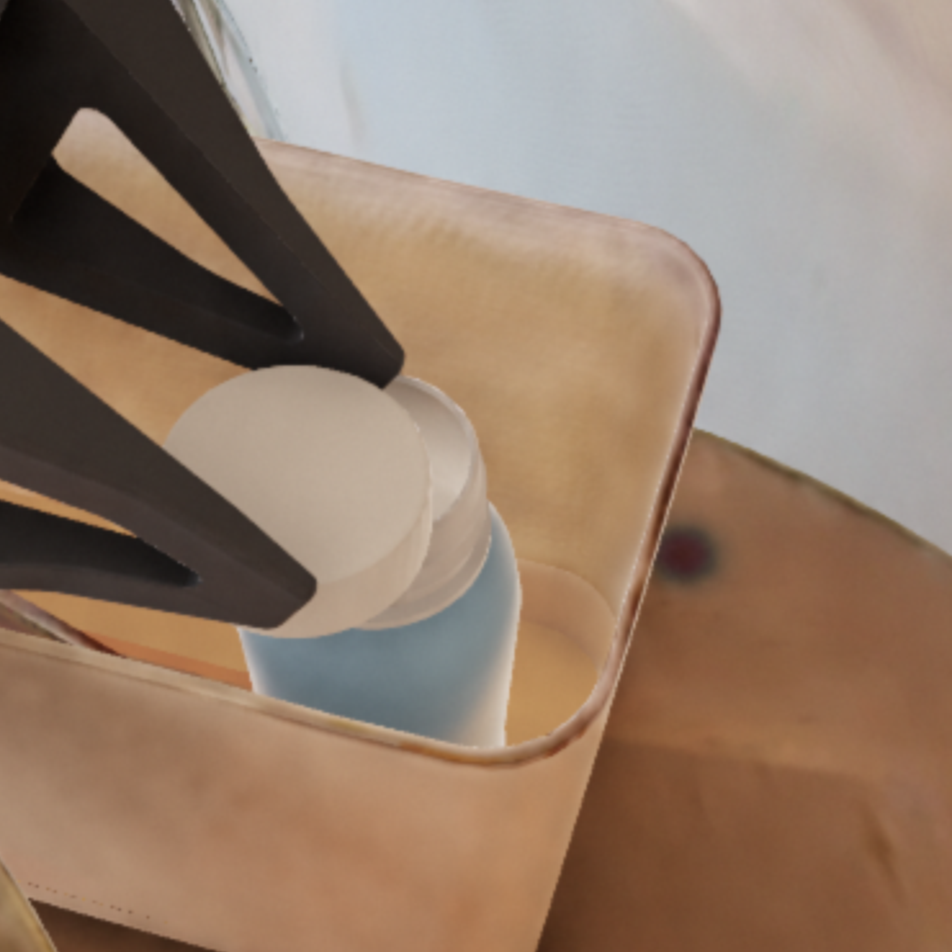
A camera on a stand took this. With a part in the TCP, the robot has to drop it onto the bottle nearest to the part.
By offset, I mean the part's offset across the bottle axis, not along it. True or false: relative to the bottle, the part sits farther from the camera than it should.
False

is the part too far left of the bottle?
yes
